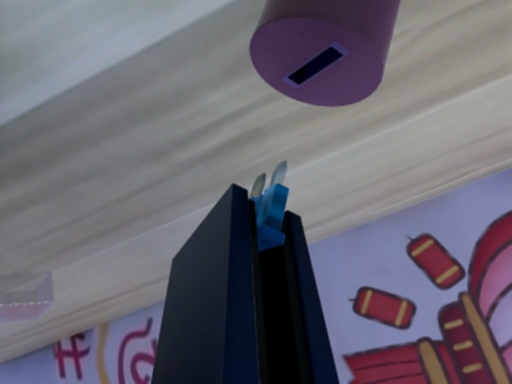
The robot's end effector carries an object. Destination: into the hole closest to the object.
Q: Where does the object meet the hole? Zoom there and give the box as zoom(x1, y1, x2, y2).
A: zoom(120, 0, 430, 310)
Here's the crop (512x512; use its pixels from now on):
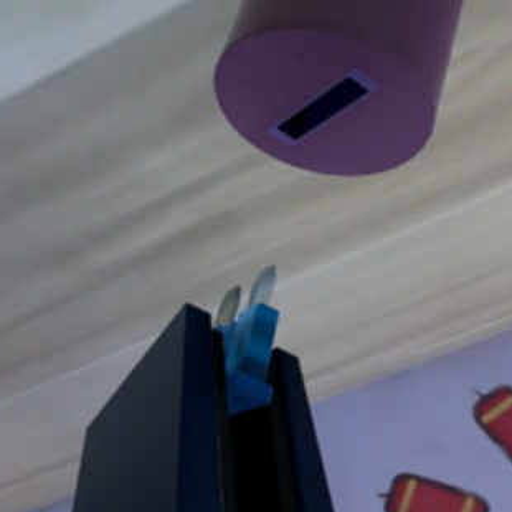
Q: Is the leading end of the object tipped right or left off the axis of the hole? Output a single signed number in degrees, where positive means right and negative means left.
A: -2
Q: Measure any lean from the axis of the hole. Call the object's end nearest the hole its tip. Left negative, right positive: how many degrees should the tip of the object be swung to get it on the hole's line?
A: 2°
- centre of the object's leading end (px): (249, 279)
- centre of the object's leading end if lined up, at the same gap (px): (266, 285)
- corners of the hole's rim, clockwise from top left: (275, 127), (348, 76), (370, 91), (295, 140)
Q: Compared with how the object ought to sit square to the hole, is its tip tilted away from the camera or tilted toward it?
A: Away from the camera
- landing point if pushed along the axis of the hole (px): (304, 104)
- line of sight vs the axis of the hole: 53°
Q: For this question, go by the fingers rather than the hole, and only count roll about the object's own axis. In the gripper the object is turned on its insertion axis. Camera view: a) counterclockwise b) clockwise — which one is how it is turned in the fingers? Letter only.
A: a
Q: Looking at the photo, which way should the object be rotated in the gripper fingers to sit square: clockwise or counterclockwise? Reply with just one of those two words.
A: clockwise
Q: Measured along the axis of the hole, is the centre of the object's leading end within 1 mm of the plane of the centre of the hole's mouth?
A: no
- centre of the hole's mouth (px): (320, 110)
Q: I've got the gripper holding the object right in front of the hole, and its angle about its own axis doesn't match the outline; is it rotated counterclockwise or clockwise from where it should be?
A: It's rotated 3° counterclockwise from where it should be.
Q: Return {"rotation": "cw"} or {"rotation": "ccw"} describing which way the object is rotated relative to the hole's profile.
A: {"rotation": "ccw"}
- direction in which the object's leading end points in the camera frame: [0.25, -0.88, 0.41]
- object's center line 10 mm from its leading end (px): (231, 345)
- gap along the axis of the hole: 30 mm
